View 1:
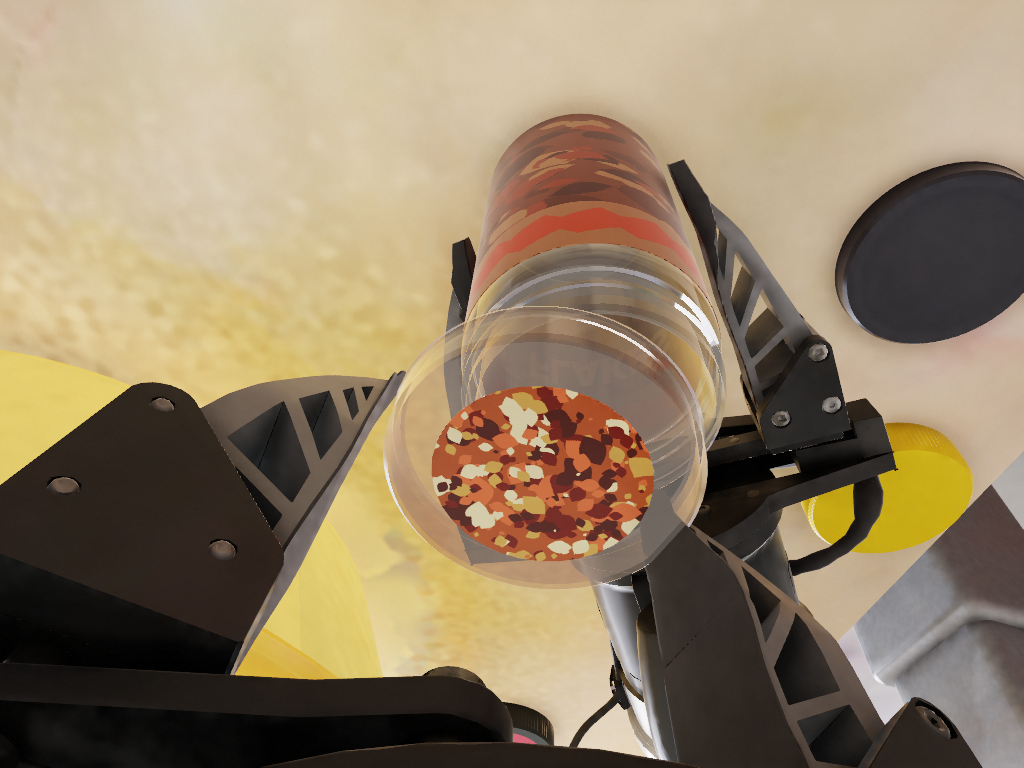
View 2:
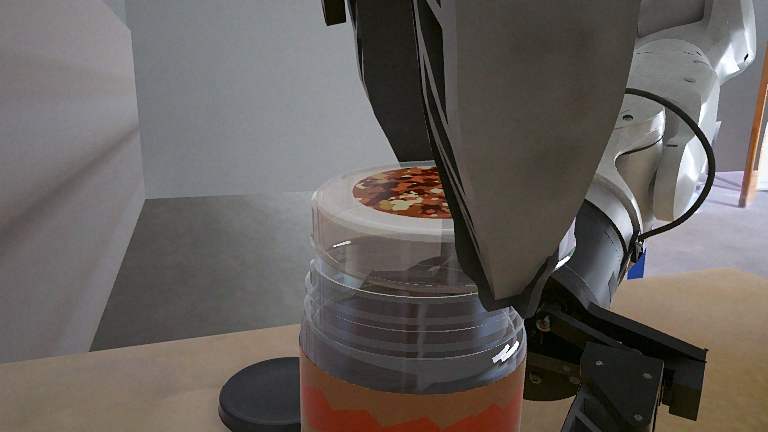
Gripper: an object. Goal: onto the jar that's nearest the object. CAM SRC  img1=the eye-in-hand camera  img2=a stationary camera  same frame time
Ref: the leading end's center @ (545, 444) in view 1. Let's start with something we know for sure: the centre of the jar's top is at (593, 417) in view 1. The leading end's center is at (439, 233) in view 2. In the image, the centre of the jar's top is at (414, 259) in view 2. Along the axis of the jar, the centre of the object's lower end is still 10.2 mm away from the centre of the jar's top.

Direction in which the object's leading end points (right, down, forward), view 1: [0.11, -0.52, 0.85]
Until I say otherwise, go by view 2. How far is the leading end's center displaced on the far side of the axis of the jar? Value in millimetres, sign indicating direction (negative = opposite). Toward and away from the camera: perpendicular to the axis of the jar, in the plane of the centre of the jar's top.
-9
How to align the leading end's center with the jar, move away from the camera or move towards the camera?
Away
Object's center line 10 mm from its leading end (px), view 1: (541, 474)
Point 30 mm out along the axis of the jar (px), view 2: (418, 152)
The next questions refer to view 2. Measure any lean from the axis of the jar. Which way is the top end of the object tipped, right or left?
It's tipped left.
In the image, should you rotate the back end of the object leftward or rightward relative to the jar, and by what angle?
Rightward, 2°
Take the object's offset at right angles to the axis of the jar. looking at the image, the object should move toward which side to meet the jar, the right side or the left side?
the left side
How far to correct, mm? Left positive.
6 mm
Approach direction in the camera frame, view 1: [0.04, -0.60, 0.80]
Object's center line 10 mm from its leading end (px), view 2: (440, 196)
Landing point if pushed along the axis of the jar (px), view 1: (545, 413)
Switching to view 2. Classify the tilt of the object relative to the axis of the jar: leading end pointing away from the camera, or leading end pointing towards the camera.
Away
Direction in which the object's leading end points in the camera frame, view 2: [0.02, 0.94, 0.33]
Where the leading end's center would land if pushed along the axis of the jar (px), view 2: (437, 271)
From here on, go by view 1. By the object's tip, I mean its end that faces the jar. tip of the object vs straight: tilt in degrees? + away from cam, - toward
+6°
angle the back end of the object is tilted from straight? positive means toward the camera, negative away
+6°
